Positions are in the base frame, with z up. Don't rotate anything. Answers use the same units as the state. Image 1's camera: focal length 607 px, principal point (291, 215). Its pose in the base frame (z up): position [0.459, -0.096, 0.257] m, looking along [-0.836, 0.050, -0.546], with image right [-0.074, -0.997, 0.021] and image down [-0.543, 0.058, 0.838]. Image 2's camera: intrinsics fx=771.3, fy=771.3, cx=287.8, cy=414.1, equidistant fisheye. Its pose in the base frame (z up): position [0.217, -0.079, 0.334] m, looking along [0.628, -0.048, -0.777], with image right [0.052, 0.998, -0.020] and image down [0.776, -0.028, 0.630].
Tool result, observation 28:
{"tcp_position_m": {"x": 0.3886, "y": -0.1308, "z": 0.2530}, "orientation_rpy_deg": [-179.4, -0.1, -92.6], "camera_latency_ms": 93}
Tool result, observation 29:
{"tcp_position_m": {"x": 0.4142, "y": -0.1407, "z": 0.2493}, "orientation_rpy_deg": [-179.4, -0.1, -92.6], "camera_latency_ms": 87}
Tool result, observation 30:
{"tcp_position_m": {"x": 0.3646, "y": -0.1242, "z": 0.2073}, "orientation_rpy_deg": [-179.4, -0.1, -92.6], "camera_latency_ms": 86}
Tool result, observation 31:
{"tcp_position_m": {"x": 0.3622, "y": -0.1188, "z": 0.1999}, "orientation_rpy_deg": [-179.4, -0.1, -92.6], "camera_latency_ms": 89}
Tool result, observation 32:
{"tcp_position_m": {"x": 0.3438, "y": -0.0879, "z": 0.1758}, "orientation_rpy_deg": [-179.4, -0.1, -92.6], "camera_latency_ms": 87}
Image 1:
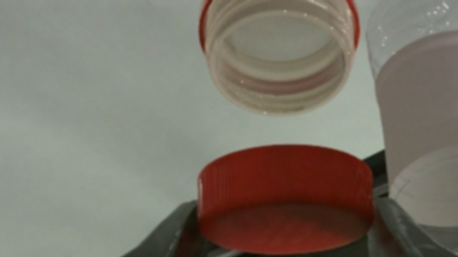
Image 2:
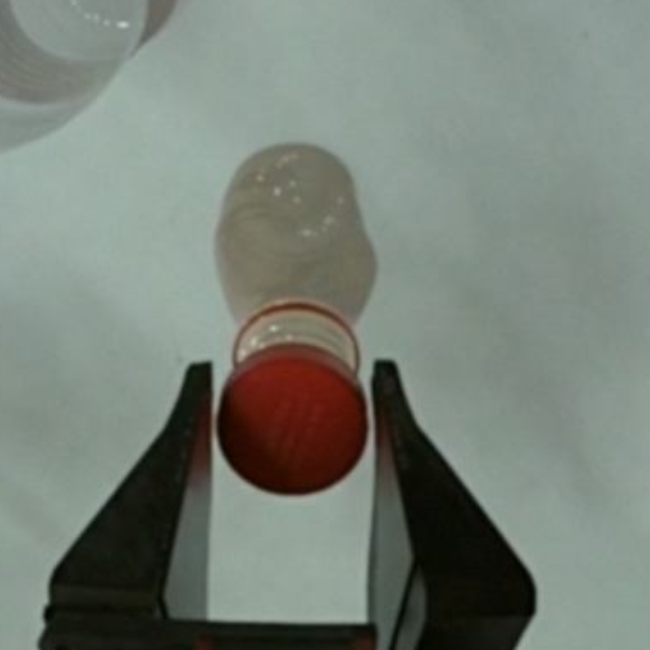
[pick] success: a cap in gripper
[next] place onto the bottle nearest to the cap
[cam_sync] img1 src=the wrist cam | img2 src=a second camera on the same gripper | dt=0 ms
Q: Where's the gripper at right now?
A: {"x": 0.3438, "y": -0.0879, "z": 0.1758}
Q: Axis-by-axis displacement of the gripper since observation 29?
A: {"x": -0.0704, "y": 0.0528, "z": -0.0735}
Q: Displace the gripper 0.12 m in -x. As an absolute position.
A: {"x": 0.2238, "y": -0.0879, "z": 0.1758}
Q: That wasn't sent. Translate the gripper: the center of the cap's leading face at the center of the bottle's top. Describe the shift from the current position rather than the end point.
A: {"x": 0.0101, "y": 0.0000, "z": -0.0264}
